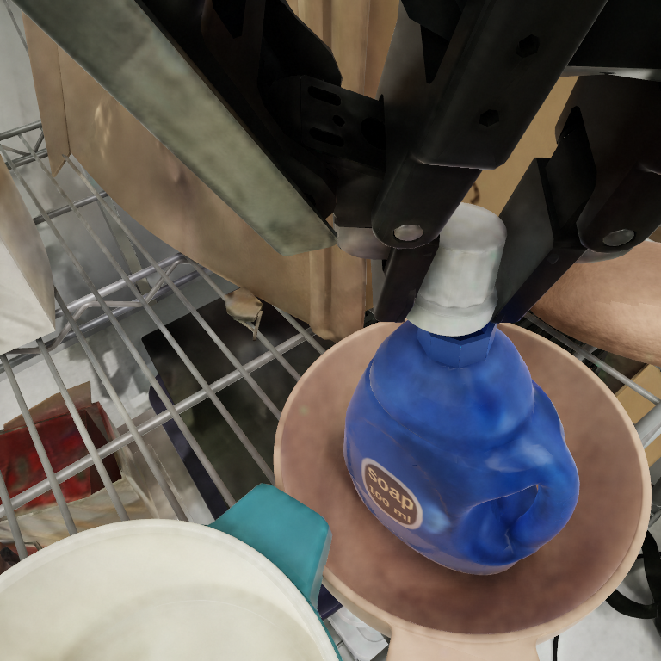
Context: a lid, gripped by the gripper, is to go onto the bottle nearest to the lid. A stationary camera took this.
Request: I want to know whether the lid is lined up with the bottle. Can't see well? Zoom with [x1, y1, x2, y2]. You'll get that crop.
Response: [360, 220, 530, 390]
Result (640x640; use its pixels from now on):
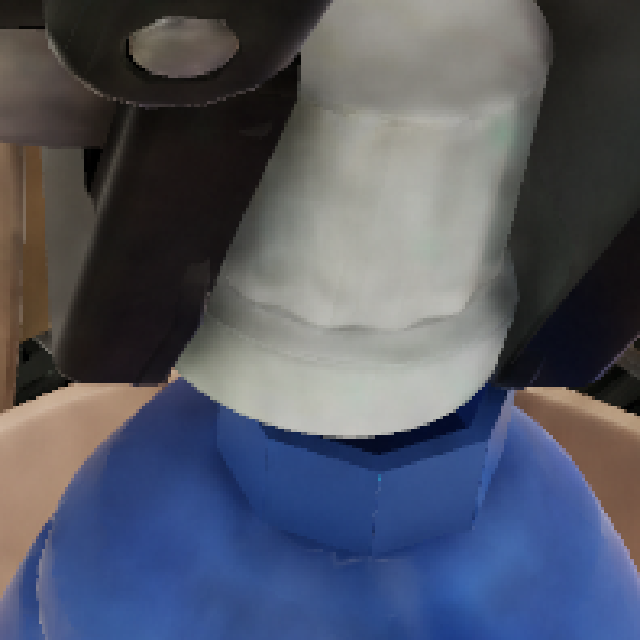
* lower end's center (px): (320, 309)
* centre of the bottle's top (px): (369, 361)
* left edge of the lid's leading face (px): (138, 278)
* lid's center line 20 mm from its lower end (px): (375, 61)
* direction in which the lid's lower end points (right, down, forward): [-0.02, 0.71, 0.71]
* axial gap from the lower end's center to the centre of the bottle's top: 2.5 mm
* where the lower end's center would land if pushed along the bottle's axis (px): (317, 335)
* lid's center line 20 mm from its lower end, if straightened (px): (344, 67)
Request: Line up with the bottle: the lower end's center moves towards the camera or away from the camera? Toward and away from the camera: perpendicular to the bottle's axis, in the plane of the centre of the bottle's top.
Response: towards
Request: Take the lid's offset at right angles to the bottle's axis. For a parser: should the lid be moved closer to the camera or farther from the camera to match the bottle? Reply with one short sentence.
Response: It should be moved closer to the camera.
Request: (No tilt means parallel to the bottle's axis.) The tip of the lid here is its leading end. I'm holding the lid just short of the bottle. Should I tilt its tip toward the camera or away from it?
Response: Away from the camera.
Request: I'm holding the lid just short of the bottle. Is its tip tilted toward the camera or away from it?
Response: Toward the camera.
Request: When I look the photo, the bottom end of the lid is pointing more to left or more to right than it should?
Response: left
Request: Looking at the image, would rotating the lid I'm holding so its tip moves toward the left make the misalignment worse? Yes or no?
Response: Yes
